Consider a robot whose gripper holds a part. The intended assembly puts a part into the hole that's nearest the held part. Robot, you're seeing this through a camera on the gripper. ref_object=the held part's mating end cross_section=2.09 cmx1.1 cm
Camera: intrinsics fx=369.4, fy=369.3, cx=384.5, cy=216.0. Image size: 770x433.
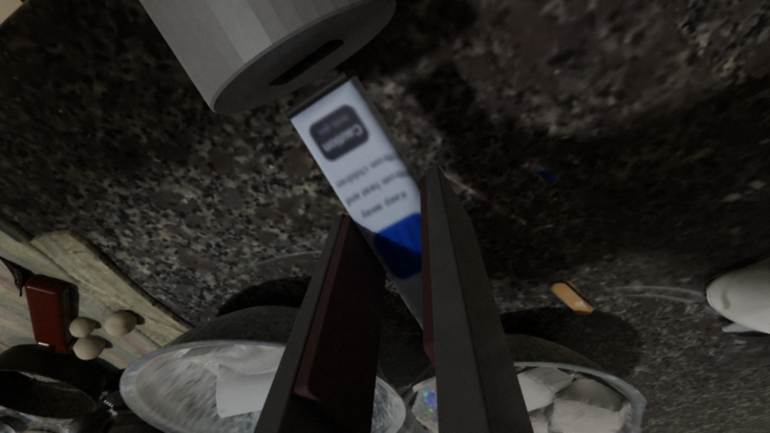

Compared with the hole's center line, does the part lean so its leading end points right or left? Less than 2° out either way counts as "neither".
neither

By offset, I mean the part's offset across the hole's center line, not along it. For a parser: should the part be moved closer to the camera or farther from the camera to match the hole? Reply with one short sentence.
It should be moved farther from the camera.

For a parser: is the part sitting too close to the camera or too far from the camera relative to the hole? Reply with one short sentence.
It is too close to the camera.

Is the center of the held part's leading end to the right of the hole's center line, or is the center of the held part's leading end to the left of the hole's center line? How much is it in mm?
1 mm left

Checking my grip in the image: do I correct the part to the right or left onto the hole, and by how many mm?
Right, 1 mm

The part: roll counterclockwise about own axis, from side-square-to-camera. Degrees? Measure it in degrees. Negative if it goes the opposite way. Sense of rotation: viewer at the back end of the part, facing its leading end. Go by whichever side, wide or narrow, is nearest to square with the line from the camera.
20

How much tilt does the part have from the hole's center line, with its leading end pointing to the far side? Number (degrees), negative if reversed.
-1

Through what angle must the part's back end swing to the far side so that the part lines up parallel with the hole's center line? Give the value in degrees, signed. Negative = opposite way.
-1
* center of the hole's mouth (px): (307, 63)
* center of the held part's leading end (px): (319, 90)
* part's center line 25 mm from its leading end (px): (368, 173)
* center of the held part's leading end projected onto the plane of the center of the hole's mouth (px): (303, 62)
